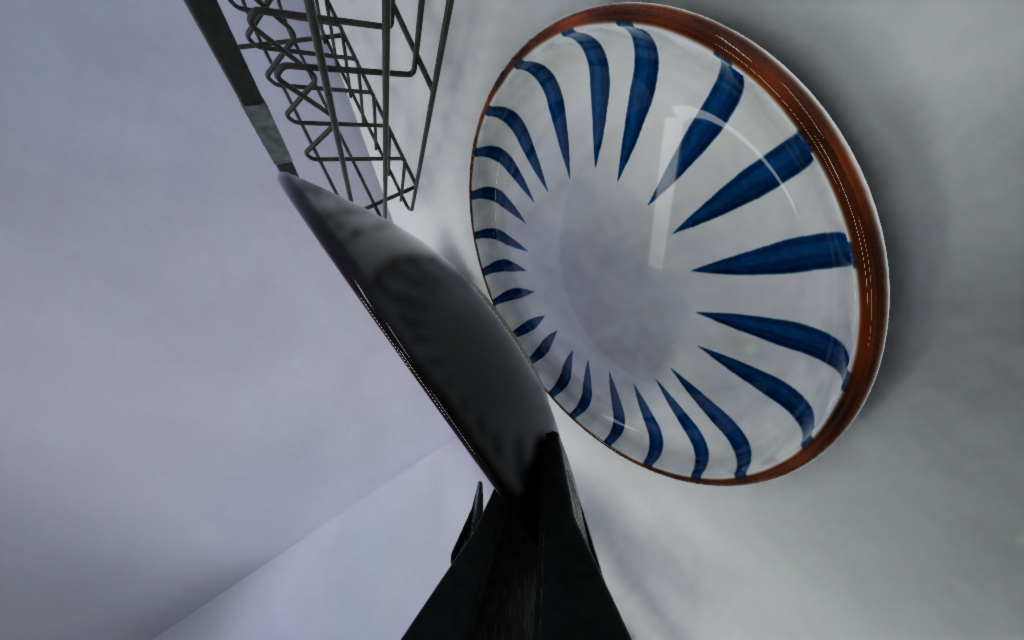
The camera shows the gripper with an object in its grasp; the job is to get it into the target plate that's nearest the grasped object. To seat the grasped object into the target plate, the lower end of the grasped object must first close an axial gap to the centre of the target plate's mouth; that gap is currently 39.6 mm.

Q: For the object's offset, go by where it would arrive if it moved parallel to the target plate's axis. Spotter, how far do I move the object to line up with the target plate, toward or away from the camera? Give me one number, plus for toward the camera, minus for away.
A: +34 mm
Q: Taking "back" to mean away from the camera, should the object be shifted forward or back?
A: forward
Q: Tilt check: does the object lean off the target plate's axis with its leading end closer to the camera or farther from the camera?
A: closer
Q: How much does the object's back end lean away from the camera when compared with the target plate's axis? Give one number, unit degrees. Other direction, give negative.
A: +4
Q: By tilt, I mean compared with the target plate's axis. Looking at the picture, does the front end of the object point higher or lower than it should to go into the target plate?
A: higher
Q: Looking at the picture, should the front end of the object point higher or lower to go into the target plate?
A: lower
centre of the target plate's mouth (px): (569, 296)
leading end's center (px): (484, 340)
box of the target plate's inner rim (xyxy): [471, 23, 853, 480]
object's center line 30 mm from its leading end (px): (437, 374)
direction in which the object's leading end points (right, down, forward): [0.77, -0.55, 0.33]
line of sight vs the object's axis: 77 degrees
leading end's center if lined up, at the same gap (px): (503, 330)
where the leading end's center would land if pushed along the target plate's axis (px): (540, 311)
